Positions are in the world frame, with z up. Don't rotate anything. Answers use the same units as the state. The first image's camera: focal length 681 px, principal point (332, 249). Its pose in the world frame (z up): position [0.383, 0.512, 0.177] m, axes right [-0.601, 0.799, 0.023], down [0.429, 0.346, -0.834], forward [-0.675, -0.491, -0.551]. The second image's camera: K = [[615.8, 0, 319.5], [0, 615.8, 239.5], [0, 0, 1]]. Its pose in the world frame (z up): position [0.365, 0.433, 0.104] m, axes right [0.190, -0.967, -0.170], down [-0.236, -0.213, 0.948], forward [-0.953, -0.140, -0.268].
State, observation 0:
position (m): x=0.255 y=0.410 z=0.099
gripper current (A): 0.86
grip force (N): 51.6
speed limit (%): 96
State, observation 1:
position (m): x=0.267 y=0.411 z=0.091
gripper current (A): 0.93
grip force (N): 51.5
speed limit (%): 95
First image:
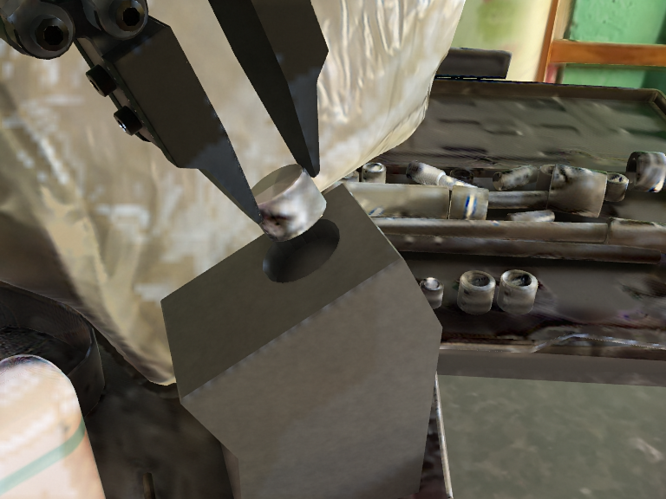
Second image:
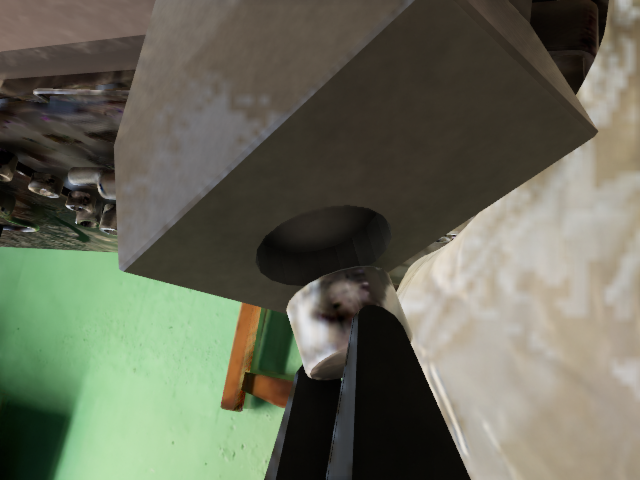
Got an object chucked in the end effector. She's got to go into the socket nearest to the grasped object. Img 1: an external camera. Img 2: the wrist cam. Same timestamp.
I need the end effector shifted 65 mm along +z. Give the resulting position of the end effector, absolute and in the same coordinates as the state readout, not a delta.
x=0.267 y=0.411 z=0.156
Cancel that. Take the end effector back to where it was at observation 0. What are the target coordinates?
x=0.255 y=0.410 z=0.099
